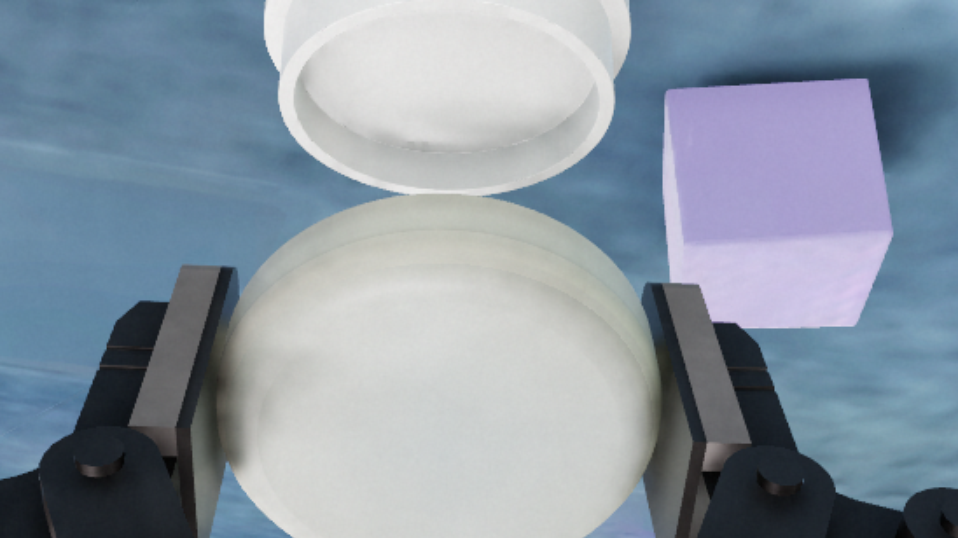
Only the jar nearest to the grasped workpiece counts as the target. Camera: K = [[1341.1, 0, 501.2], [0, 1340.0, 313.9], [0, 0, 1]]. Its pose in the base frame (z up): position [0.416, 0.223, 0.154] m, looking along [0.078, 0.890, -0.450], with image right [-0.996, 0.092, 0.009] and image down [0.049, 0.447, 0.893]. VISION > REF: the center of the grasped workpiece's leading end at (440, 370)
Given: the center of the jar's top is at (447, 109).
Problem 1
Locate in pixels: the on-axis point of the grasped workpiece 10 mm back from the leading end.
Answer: (440, 422)
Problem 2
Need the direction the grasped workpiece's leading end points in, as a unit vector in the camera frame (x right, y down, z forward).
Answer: [-0.03, -0.61, 0.79]
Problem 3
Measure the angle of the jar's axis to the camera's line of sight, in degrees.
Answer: 55
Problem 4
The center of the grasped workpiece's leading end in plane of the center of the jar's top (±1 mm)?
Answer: No
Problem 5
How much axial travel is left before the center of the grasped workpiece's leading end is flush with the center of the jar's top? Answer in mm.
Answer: 32.0 mm
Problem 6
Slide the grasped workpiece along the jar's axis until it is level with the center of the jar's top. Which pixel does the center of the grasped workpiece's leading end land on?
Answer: (443, 163)
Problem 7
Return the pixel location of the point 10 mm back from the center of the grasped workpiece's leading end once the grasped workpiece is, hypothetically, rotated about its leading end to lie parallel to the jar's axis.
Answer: (439, 442)
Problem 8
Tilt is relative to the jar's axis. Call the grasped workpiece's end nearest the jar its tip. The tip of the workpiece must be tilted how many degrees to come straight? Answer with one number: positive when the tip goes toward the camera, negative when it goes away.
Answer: +26°
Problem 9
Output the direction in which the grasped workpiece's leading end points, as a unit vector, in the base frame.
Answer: [0.06, 0.43, -0.90]
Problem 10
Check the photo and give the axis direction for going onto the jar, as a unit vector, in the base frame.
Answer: [0.00, 0.00, -1.00]
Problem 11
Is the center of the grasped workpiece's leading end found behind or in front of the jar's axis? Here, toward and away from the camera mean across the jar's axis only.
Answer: Behind
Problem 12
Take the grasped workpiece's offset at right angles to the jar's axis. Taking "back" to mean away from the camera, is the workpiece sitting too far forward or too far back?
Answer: too far back
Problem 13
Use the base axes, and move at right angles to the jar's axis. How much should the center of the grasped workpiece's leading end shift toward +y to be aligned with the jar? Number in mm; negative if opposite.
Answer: -12.7
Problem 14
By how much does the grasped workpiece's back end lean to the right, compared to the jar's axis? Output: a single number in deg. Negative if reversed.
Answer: 0
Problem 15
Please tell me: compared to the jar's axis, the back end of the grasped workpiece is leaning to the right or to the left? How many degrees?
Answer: 0°
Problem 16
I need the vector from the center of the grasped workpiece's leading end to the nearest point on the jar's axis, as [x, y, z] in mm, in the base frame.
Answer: [-2.2, -12.7, 0.0]
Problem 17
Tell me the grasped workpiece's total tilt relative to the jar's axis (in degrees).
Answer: 26
